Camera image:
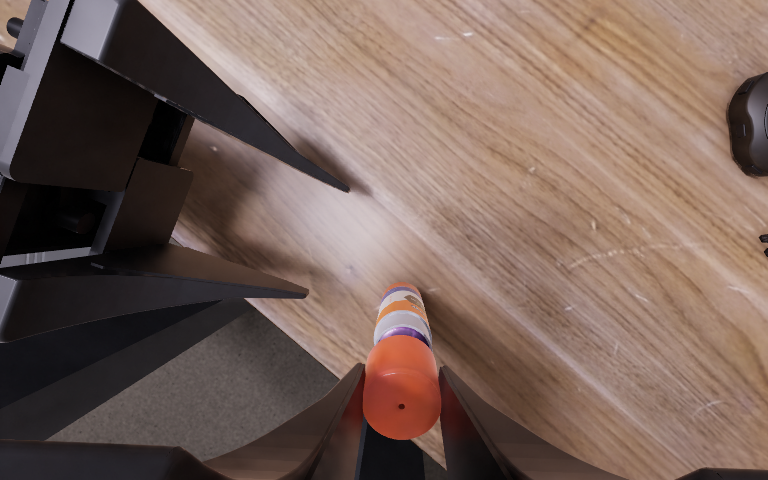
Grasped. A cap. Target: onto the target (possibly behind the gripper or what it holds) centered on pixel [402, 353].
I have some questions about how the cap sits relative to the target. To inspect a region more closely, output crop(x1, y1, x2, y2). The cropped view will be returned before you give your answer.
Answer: crop(340, 290, 490, 440)
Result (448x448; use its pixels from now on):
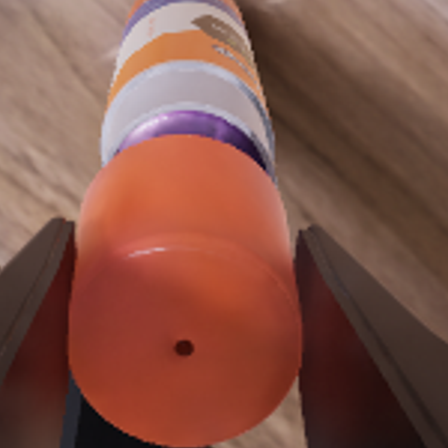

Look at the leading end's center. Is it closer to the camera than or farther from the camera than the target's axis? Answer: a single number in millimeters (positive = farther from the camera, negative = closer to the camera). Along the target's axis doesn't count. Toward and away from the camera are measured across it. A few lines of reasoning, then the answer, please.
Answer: Leading end at (182, 230), target at (188, 191)
Gap along the axis ≈ 9.3 mm
Pushed straight on, it lands at (182, 204)
Its miss has a component of 13.0 px farther from the camera
Scale that way ≈ 7.09 px/mm
Offset = 13.0 / 7.09 = 1.8 mm
So: 1.8

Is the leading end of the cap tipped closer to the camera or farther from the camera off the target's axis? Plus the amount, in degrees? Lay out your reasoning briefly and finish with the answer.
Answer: If it were straight, the cap would be seen about 22° from end-on
It's seen about 30° from end-on
Its back end leans 30 - 22 = 8° farther from the camera, so its leading end points closer to the camera
So: closer, 8°

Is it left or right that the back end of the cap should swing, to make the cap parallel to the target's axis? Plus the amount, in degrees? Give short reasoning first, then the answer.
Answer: Leading end at (182, 230)
20 mm back along its center line: (183, 322)
If it were straight, that would be at (183, 300)
The difference has a component of 0.2 px right
At about 8.86 px/mm, that's 0.2 / 8.86 = 0.0 mm
Its back end leans asin(0.0 / 20) = 0° that way
So: 0°

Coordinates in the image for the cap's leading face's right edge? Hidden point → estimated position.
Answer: (287, 230)

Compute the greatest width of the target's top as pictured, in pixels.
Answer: 179 px

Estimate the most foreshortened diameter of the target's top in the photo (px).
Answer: 172 px

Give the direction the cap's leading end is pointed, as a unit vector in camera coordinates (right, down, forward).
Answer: [0.04, -0.20, 0.98]

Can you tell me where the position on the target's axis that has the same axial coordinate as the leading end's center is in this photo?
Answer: (188, 216)
